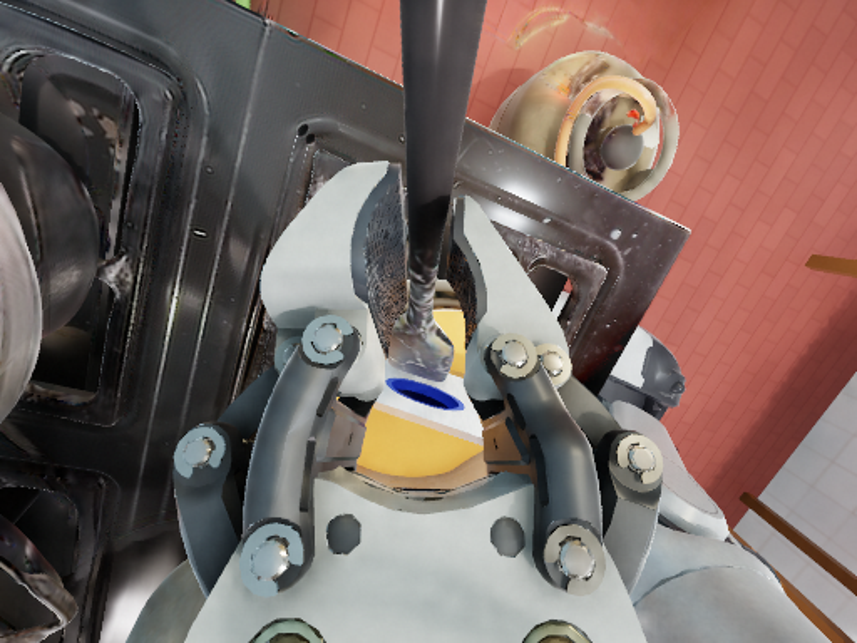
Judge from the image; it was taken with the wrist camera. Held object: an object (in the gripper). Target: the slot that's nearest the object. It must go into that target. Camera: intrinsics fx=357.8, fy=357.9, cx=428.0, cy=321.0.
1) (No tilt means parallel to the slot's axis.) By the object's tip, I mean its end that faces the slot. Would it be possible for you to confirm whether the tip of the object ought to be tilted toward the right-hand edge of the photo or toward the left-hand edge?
It ought to be tilted toward the left-hand edge.

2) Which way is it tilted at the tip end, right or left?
right

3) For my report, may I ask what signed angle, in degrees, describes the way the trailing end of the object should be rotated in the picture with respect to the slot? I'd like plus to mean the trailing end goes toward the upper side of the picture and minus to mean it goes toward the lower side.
-10°

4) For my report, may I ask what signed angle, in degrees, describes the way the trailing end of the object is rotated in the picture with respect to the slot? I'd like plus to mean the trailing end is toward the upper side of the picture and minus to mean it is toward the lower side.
+10°

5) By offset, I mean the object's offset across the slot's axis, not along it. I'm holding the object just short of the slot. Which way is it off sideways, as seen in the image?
Left.

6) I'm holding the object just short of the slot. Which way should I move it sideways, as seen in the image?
Right.

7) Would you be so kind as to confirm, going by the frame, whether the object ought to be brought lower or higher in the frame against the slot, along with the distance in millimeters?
Lower, 11.2 mm

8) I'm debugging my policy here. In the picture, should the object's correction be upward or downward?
Downward
